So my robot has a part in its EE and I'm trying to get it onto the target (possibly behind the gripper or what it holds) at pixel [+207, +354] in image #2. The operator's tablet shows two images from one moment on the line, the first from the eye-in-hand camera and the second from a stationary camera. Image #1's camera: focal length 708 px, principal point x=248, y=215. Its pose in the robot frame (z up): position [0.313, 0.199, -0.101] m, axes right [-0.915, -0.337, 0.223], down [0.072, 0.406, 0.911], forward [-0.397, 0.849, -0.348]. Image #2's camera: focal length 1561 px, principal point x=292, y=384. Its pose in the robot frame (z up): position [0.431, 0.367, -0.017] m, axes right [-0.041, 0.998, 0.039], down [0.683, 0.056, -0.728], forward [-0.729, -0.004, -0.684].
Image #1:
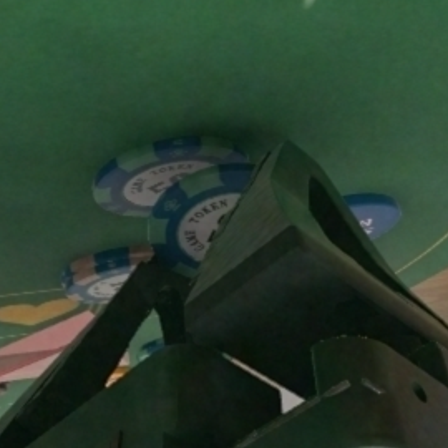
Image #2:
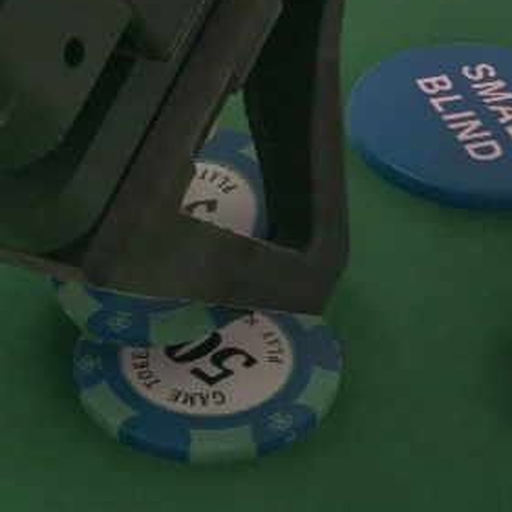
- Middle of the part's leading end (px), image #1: x=229, y=221
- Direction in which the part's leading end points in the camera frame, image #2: [0.30, 0.56, 0.77]
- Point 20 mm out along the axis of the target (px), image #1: x=189, y=260
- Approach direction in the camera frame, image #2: [-0.04, 0.73, 0.68]
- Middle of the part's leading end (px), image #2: x=180, y=241

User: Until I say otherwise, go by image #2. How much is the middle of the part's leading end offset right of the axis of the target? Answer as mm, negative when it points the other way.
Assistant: -4

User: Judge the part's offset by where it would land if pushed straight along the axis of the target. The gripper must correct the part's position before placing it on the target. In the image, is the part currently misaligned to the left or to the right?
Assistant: To the left

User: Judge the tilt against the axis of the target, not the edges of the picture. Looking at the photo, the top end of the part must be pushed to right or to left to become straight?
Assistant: right

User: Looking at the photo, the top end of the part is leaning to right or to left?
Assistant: left
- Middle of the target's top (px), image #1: x=173, y=185
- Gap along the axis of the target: 13 mm
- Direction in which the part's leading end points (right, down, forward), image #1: [-0.15, -0.72, 0.68]
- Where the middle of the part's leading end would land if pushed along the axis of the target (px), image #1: x=218, y=175

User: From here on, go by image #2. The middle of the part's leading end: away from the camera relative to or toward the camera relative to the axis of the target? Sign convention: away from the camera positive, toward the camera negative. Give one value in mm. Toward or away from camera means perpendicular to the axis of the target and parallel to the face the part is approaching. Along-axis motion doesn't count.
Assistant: 11

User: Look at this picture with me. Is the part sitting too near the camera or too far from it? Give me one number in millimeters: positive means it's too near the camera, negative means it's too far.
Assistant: -11 mm
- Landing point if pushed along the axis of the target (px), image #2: x=181, y=307

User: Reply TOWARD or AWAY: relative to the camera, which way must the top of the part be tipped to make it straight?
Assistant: AWAY

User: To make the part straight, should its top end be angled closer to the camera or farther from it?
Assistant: It should be angled farther from the camera.
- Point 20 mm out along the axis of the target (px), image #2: x=207, y=248
